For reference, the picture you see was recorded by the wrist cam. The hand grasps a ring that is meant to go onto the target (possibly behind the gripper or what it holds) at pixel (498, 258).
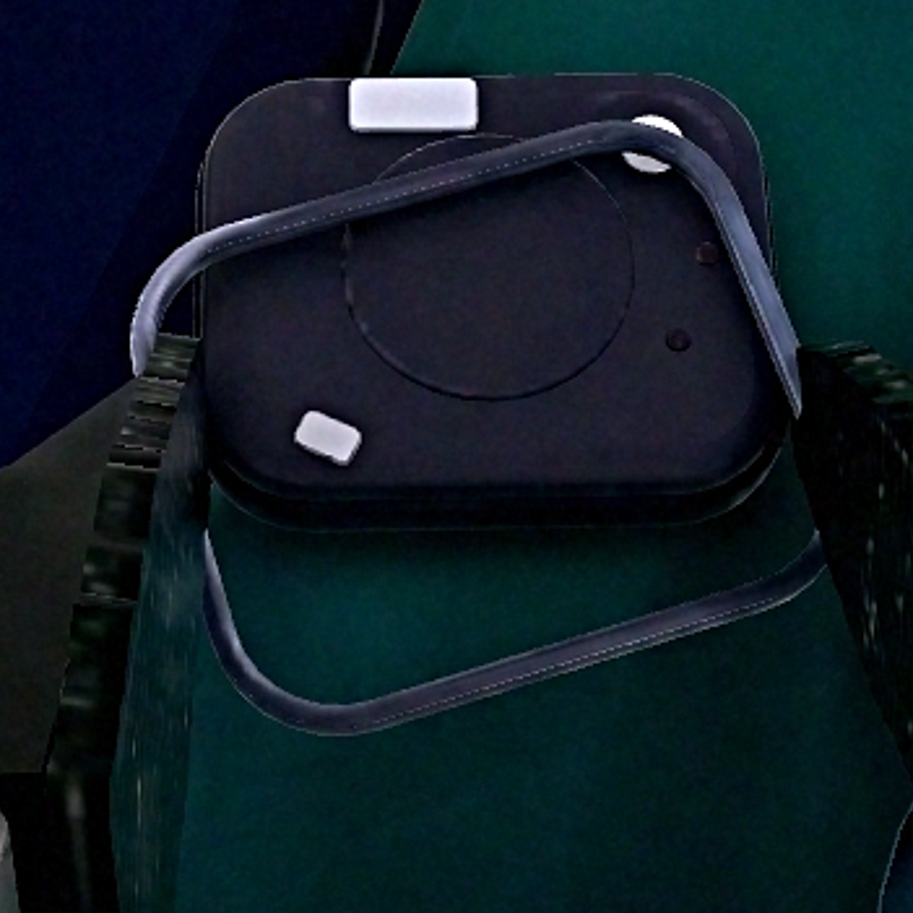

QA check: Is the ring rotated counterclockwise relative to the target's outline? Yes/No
Yes

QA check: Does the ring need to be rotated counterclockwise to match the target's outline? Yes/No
No

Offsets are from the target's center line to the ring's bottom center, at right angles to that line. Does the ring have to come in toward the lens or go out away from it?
out

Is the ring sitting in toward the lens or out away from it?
in
